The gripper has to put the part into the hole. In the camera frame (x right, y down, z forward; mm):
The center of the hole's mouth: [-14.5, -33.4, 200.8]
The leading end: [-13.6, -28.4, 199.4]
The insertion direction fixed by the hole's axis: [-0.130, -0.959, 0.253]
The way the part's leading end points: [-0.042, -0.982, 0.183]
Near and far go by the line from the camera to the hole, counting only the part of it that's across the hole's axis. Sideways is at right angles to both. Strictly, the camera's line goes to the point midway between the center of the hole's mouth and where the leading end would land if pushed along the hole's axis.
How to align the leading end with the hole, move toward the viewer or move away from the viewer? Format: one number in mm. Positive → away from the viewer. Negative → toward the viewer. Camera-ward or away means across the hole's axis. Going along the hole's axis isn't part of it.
0

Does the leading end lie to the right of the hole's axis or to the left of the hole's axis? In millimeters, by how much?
0 mm

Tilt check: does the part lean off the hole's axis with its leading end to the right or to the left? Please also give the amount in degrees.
5° right

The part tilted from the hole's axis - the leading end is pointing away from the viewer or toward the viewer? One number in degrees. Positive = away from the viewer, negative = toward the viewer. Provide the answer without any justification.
-4
